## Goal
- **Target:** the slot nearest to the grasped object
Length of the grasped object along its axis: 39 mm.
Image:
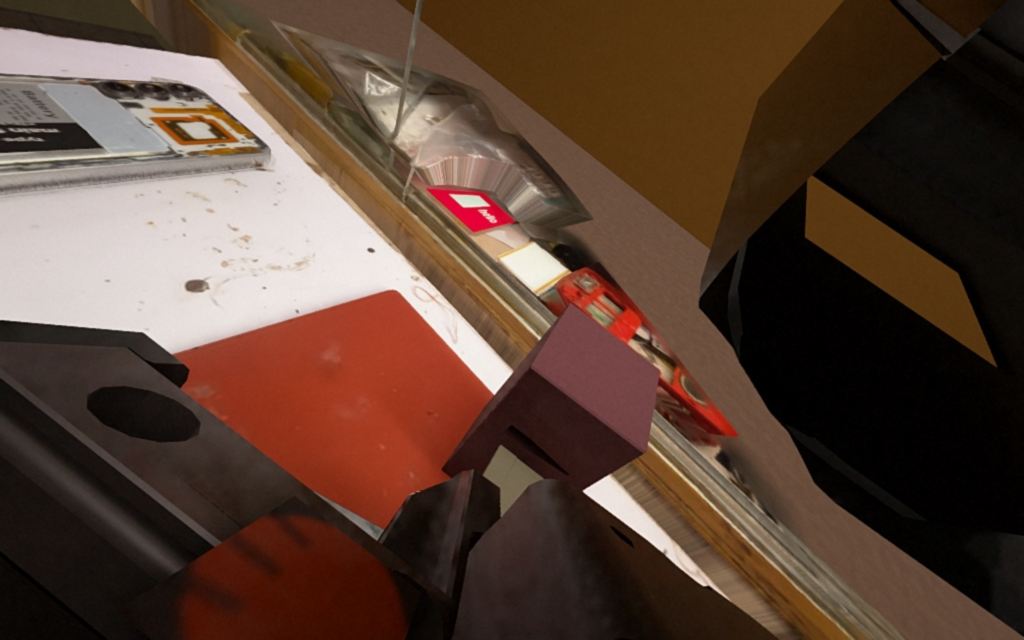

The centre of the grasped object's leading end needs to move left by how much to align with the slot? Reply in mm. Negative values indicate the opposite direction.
-2.1

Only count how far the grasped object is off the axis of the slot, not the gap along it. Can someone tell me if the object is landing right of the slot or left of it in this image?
It's landing left of it.

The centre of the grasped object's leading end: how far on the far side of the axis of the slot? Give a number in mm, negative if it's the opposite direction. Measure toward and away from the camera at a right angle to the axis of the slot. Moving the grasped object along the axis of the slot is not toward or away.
6.8

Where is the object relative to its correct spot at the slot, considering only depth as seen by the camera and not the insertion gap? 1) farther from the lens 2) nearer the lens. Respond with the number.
1

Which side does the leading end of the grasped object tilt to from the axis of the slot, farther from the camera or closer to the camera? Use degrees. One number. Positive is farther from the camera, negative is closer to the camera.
1
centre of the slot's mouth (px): [537, 451]
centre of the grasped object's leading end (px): [524, 464]
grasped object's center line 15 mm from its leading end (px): [504, 504]
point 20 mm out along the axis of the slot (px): [511, 508]
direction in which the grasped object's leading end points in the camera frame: [0.40, -0.48, 0.79]
